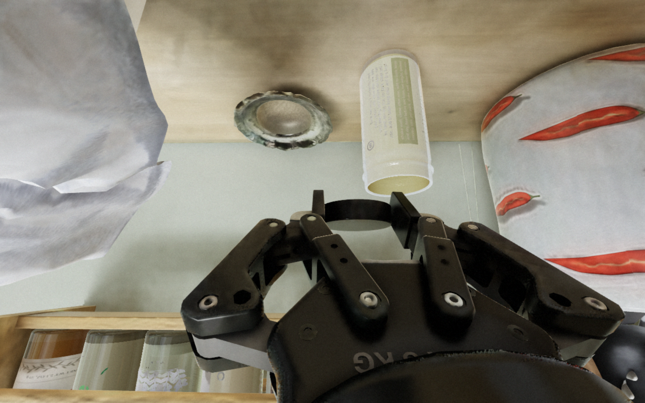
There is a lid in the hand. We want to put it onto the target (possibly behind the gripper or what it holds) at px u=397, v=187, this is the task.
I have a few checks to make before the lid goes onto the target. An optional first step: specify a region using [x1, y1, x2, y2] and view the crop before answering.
[240, 80, 480, 320]
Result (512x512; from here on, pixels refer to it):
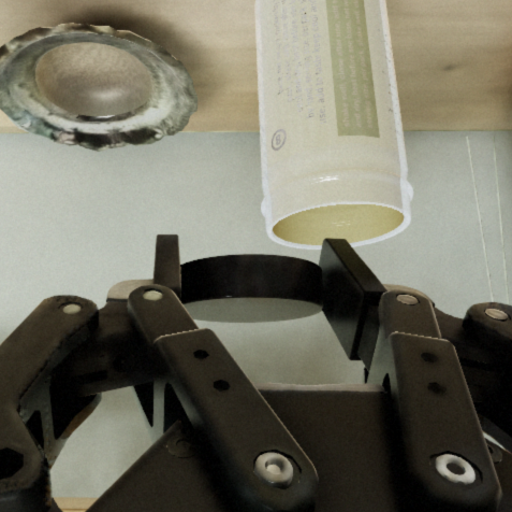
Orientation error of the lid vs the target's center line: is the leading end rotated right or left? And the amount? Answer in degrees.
0 degrees
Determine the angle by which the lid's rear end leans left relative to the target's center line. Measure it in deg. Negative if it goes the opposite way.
0
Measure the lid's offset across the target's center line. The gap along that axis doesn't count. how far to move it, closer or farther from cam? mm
closer, 3.2 mm
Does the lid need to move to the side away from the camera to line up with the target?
No
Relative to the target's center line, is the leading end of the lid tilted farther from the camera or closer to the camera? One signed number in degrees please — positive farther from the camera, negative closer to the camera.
-1
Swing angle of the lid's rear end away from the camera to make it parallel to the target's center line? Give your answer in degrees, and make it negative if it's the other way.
-1
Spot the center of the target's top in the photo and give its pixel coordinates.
(336, 228)
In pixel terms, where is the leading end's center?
(244, 274)
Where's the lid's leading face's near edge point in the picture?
(236, 254)
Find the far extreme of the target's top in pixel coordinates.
(332, 249)
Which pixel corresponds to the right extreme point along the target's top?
(411, 223)
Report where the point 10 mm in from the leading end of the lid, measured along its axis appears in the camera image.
(245, 303)
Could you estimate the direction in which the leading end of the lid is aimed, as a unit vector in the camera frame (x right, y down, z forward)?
[0.01, -0.96, 0.27]
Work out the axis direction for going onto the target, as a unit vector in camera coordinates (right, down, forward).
[0.01, -0.96, 0.29]
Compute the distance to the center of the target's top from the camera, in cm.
17.5 cm
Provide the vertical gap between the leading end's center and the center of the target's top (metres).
0.0130 m
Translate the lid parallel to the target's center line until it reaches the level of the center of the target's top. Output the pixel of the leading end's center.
(243, 237)
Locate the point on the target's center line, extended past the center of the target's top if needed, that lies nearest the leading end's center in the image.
(339, 267)
